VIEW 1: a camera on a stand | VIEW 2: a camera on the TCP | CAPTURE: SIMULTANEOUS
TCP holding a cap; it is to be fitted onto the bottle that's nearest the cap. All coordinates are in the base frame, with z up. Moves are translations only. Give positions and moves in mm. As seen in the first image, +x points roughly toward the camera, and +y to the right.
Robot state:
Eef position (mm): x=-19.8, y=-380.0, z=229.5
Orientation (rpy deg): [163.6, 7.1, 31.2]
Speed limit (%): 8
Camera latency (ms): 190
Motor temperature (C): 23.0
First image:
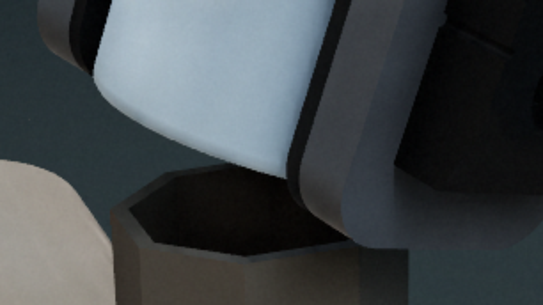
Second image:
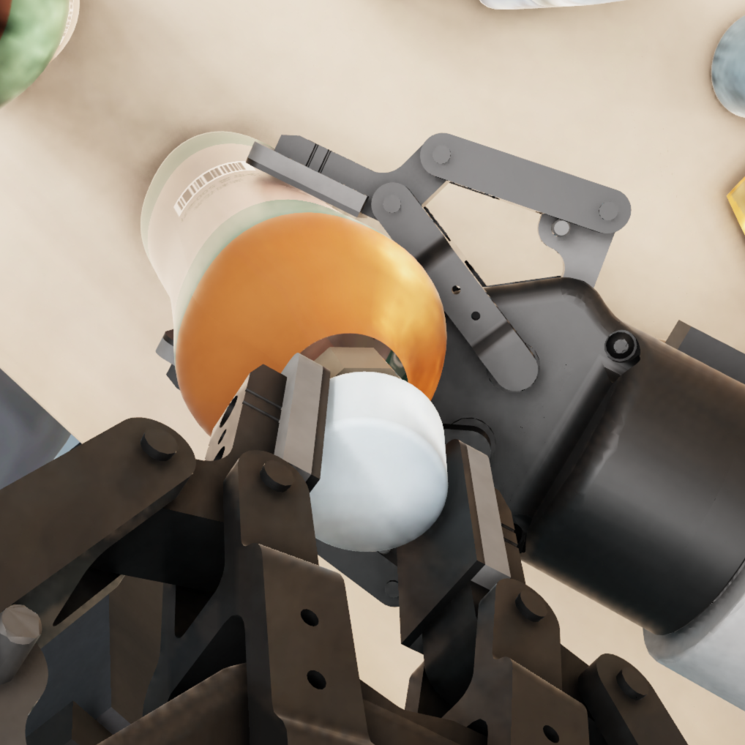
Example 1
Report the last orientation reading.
[163.6, 7.1, 31.2]
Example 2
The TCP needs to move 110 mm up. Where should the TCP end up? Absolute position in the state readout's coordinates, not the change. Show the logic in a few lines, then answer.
Now at x=-19.8, y=-380.0, z=229.5
Move by x=0.0, y=0.0, z=110.0
x: -19.8 + 0.0 = -19.8
y: -380.0 + 0.0 = -380.0
z: 229.5 + 110.0 = 339.5
So: x=-19.8, y=-380.0, z=339.5
